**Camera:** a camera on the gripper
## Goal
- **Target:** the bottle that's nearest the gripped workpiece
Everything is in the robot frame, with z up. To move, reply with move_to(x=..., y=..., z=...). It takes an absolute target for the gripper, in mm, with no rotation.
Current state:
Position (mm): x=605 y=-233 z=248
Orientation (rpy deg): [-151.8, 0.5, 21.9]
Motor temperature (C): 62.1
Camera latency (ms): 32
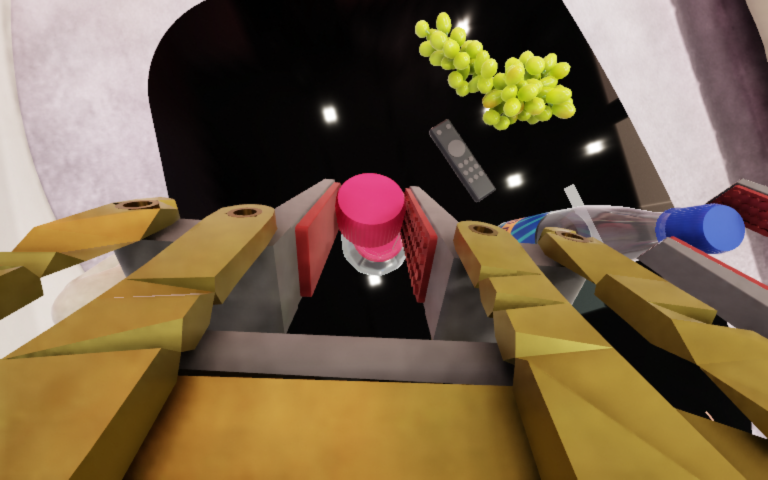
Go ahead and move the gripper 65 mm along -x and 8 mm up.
move_to(x=540, y=-233, z=256)
